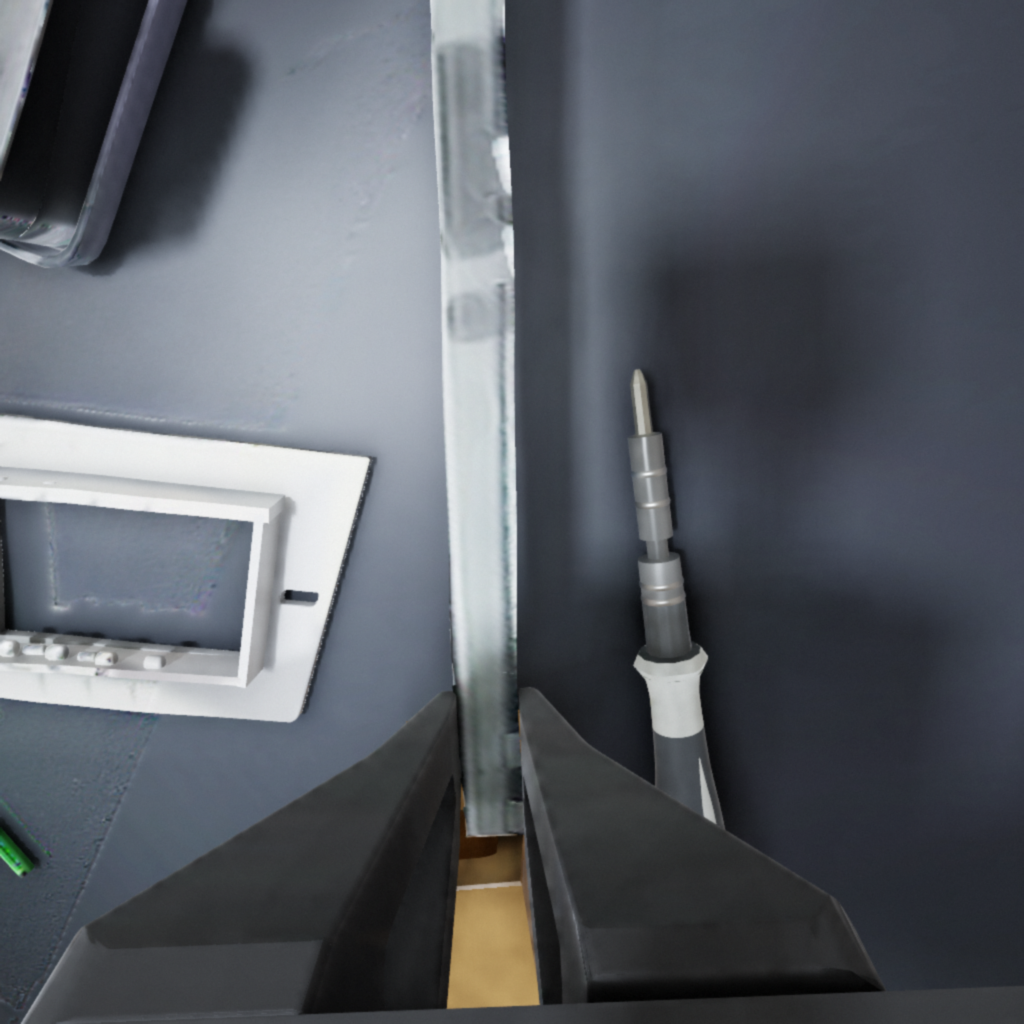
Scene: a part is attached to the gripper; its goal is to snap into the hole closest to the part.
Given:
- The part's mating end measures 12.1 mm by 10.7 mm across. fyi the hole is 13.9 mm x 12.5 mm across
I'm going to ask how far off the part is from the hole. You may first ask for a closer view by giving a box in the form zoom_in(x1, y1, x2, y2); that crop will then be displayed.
zoom_in(310, 560, 650, 900)
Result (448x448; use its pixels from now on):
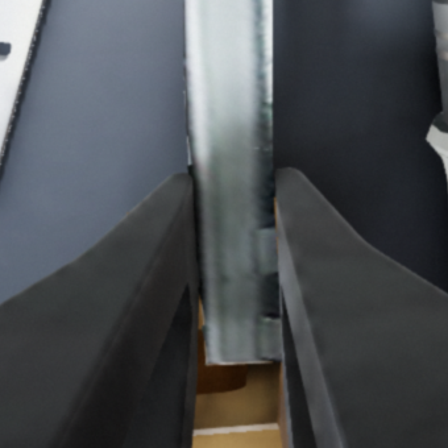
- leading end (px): (243, 342)
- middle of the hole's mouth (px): (203, 359)
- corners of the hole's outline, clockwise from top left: (166, 332), (252, 324), (245, 390), (149, 399)
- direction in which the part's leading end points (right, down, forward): [0.03, 0.99, 0.15]
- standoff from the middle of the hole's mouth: 2 mm
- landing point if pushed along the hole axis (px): (245, 353)
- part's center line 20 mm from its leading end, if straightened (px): (221, 208)
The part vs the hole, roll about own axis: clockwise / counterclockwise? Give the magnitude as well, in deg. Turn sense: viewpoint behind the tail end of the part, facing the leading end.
6° counterclockwise
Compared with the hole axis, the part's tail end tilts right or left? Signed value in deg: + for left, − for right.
-7
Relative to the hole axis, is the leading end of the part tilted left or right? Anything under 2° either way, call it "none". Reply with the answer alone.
left
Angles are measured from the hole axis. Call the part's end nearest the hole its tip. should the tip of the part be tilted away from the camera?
yes
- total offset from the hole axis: 6 mm
